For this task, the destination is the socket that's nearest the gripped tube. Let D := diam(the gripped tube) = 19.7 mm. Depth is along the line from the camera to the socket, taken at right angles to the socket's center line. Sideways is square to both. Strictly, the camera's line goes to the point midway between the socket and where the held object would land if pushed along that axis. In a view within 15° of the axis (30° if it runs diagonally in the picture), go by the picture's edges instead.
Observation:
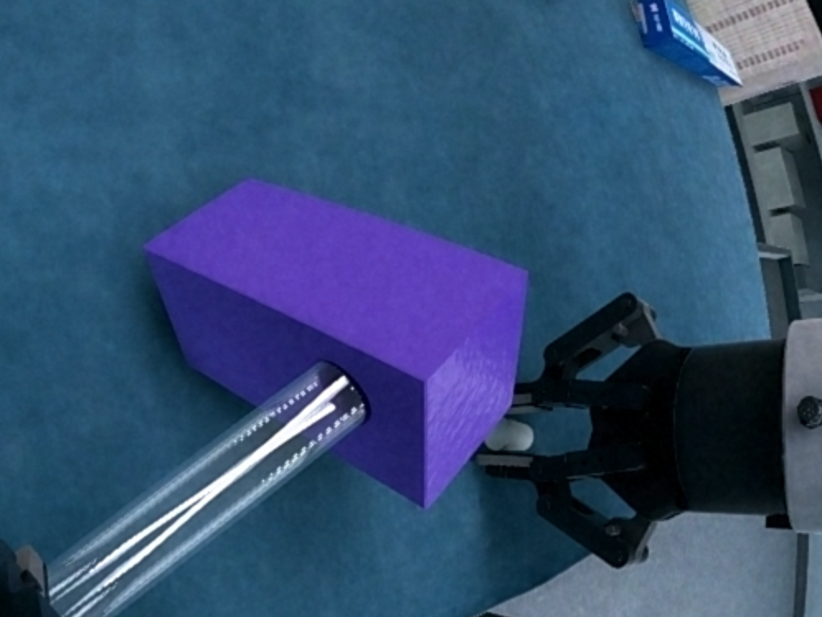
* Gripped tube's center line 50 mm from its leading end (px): (191, 506)
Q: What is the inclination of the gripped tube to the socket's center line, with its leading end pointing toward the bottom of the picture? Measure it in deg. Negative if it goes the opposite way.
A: 6
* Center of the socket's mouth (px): (338, 392)
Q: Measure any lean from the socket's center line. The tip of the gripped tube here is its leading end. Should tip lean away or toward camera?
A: away
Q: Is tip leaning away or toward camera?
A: toward
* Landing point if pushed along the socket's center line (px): (356, 376)
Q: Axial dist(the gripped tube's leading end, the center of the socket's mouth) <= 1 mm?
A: No
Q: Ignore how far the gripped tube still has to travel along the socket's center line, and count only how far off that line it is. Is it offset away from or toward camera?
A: Toward
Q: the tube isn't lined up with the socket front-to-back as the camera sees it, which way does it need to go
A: back, away from the camera
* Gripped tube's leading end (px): (340, 392)
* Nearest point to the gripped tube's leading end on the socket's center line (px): (322, 407)
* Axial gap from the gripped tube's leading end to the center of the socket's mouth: 7 mm
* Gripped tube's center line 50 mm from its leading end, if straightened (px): (207, 520)
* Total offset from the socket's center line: 14 mm
